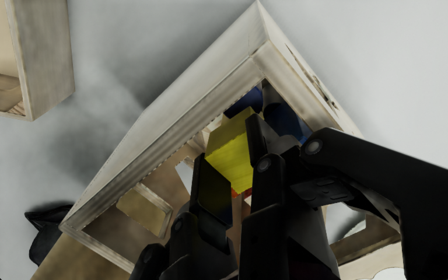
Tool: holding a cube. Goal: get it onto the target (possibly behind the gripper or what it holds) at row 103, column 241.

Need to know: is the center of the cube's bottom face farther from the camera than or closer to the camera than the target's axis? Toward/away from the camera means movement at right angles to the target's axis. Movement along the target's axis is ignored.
Farther
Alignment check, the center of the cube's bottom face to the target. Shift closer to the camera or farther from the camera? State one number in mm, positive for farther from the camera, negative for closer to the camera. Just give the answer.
-10
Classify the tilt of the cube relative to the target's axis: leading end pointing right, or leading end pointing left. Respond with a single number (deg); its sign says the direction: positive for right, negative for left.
-1
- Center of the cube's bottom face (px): (244,137)
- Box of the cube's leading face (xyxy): [209, 105, 278, 165]
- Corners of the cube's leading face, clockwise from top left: (209,132), (249,105), (278,142), (238,165)
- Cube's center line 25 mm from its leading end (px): (243,161)
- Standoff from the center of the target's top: 27 mm
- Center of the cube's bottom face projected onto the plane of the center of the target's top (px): (244,117)
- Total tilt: 2°
